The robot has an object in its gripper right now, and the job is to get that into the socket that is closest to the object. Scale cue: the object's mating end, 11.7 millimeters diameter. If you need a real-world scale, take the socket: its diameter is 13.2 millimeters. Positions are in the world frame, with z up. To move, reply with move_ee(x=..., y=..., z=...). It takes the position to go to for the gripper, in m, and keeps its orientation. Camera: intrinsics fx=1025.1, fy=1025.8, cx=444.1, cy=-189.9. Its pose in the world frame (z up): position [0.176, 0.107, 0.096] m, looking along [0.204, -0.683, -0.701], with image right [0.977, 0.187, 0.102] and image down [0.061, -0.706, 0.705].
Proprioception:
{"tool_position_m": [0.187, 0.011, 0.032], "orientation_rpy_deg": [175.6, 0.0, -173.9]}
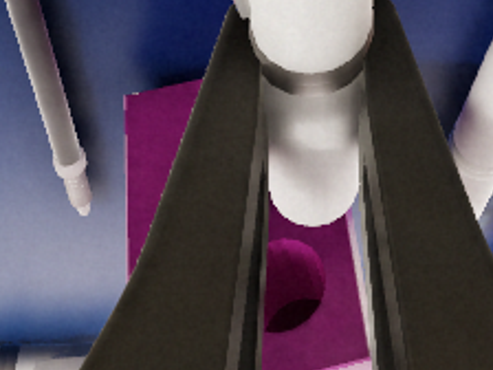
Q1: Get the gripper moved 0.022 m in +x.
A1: move_ee(x=0.209, y=0.011, z=0.032)
